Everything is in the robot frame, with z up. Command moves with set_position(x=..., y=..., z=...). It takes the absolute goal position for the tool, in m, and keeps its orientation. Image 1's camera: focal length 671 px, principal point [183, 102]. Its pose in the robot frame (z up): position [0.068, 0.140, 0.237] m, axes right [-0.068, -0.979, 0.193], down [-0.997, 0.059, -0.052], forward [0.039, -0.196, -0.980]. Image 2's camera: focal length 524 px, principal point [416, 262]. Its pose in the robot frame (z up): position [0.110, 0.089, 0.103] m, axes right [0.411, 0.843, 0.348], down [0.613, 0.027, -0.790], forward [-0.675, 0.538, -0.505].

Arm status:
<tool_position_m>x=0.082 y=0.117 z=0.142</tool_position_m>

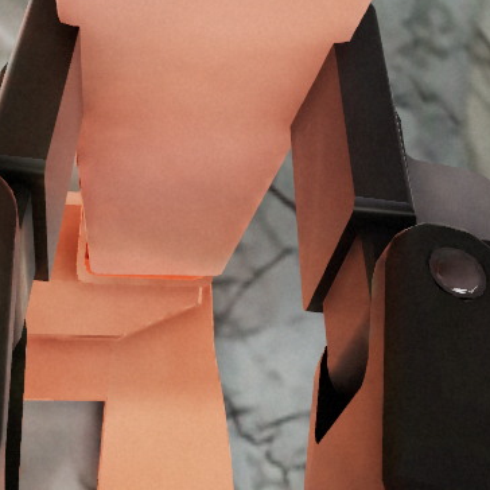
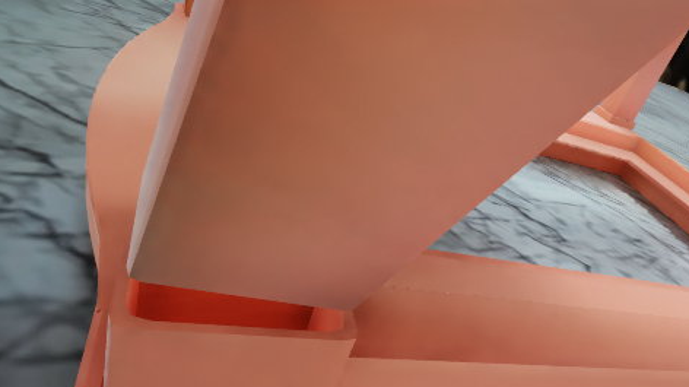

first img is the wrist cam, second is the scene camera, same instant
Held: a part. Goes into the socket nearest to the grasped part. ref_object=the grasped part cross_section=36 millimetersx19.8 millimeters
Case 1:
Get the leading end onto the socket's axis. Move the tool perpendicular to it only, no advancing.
set_position(x=0.079, y=0.118, z=0.142)

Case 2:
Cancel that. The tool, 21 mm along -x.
set_position(x=0.061, y=0.117, z=0.142)
